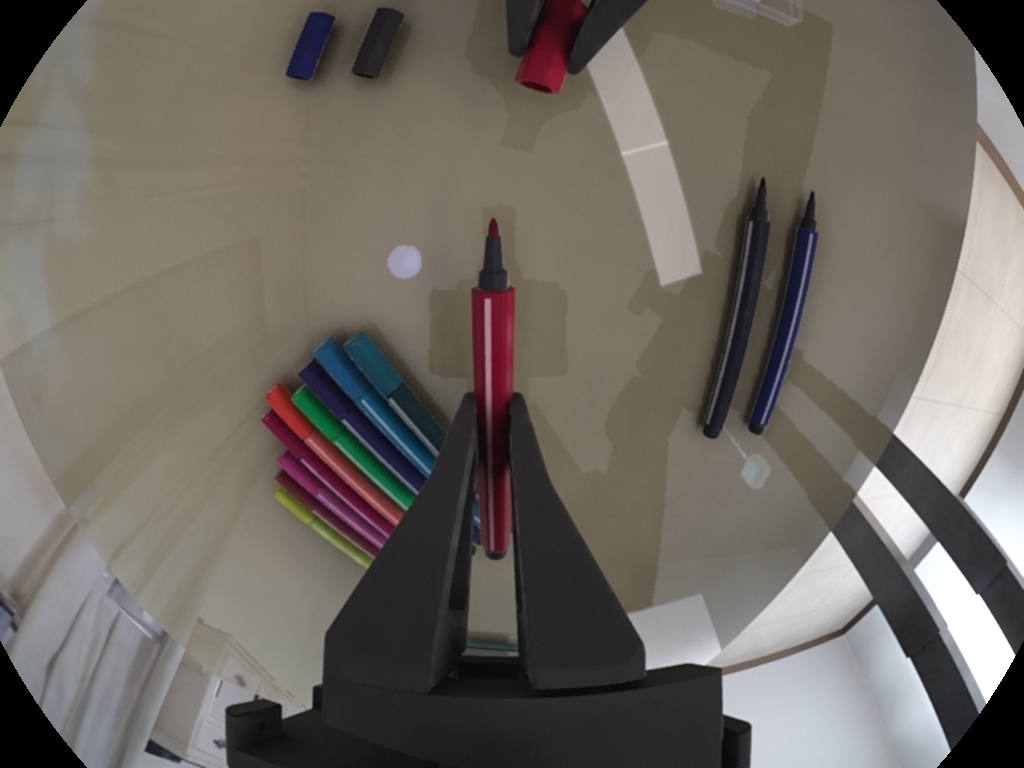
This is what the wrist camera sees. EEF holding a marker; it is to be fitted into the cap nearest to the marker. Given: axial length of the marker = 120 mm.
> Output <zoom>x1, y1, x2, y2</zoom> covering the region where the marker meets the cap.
<zoom>300, 0, 650, 350</zoom>
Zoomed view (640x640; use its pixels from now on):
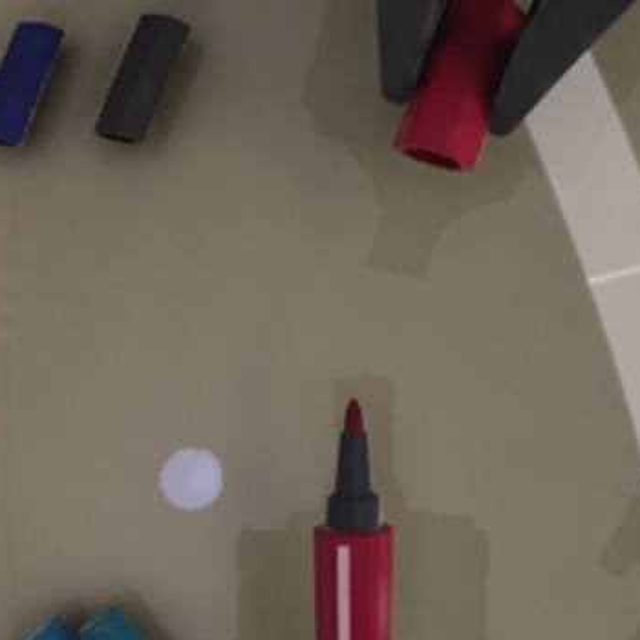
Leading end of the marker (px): [353, 397]
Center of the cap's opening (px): [432, 158]
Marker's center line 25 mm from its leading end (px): [353, 577]
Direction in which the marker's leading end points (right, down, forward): [0.02, -0.88, -0.48]
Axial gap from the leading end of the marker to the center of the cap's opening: 35 mm
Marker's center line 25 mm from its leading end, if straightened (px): [302, 569]
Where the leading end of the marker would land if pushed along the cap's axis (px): [437, 147]
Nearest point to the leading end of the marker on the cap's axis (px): [354, 392]
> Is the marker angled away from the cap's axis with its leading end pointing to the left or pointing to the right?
Left
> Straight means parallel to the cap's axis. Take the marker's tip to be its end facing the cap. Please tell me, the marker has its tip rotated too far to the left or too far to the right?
Too far to the left.
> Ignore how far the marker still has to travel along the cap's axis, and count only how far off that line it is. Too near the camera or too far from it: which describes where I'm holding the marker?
Too near the camera.
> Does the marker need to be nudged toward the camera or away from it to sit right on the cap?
Away from it
